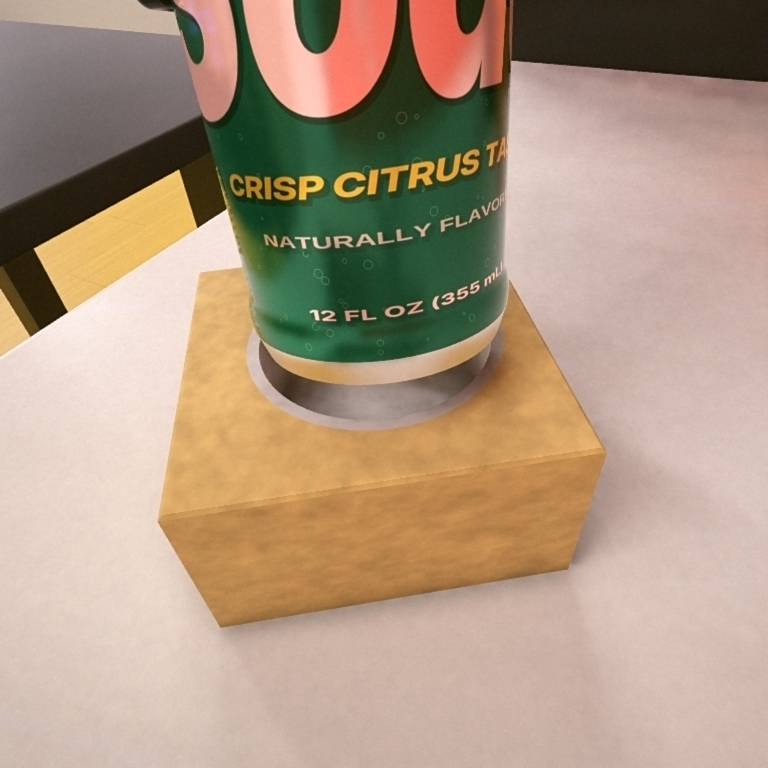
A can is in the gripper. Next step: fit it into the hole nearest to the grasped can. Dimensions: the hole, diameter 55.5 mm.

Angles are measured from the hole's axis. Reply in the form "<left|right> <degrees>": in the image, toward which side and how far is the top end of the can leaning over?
left 2.2

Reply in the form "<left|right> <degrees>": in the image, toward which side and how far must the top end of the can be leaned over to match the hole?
right 2.2

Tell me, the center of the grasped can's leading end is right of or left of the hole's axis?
Right

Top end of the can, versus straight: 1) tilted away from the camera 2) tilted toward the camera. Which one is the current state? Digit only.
1

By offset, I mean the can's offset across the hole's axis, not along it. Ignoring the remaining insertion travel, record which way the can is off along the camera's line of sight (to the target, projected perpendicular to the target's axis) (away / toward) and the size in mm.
Toward, 7.2 mm

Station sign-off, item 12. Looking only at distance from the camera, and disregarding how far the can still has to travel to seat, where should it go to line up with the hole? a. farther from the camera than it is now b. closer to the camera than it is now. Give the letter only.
a

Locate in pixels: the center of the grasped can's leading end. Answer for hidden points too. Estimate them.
[382, 324]

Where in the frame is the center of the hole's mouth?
[374, 335]

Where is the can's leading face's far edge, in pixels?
[379, 282]

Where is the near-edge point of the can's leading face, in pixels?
[387, 385]

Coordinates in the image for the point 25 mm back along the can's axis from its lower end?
[369, 211]

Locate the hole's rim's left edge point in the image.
[259, 344]

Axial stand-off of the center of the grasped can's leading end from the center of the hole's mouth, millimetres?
8.4 mm

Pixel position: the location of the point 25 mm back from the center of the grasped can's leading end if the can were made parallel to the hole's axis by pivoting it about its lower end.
[374, 220]

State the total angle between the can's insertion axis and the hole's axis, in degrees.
12.1
